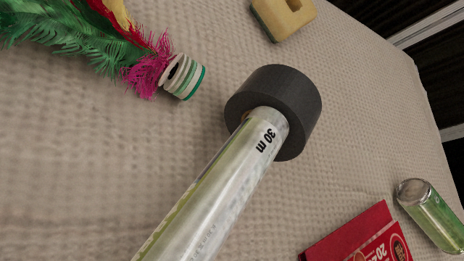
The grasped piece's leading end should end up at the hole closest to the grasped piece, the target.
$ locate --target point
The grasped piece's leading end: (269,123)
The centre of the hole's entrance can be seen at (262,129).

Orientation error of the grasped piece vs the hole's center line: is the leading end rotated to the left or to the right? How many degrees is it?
1° right
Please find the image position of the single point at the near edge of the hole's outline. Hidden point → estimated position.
(270,116)
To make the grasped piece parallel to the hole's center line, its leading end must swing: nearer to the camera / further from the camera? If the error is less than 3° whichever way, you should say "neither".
neither
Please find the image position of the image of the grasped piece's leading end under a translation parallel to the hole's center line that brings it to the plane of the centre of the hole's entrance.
(270,122)
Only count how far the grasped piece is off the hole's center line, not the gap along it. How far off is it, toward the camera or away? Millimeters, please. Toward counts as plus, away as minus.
+13.0 mm
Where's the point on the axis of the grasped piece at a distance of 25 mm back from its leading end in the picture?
(256,141)
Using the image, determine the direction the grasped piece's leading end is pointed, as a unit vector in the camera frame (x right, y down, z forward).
[0.49, -0.60, 0.64]
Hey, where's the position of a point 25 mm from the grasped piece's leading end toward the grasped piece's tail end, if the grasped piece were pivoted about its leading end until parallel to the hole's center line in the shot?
(257,141)
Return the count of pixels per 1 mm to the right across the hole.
1.1
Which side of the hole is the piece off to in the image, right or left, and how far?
Right, 2.3 mm
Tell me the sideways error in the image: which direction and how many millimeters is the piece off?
Right, 2.3 mm
